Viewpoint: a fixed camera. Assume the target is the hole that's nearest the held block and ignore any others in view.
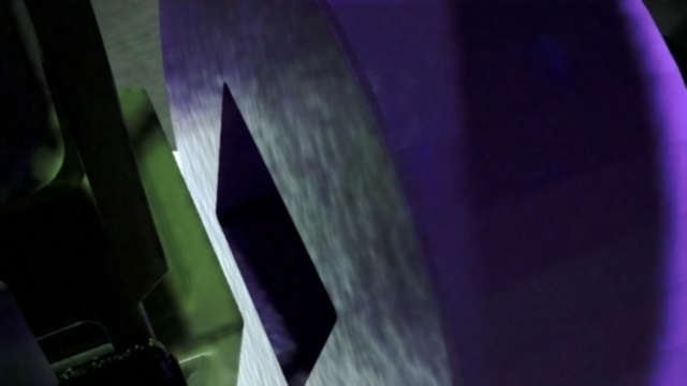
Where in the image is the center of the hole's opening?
[262, 253]
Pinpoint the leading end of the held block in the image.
[194, 262]
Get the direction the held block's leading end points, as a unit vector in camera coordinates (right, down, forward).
[0.88, -0.28, 0.37]
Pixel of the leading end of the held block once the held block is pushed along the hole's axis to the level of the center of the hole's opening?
[260, 240]
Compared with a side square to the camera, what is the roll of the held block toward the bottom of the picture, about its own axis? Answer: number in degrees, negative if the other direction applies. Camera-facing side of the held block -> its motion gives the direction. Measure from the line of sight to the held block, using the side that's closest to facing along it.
-27
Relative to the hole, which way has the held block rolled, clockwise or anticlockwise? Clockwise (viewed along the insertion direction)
Anticlockwise
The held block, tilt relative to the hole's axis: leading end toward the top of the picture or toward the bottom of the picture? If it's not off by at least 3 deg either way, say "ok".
ok
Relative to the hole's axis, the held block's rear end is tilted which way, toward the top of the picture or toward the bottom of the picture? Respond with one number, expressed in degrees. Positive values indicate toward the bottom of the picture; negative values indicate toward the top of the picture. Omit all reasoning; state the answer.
+1
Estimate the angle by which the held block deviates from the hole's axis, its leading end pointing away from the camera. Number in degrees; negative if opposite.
-1
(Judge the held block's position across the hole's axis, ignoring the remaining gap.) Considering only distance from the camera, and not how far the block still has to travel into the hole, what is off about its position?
It is too close to the camera
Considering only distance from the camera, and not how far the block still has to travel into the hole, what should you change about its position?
Move it farther from the camera
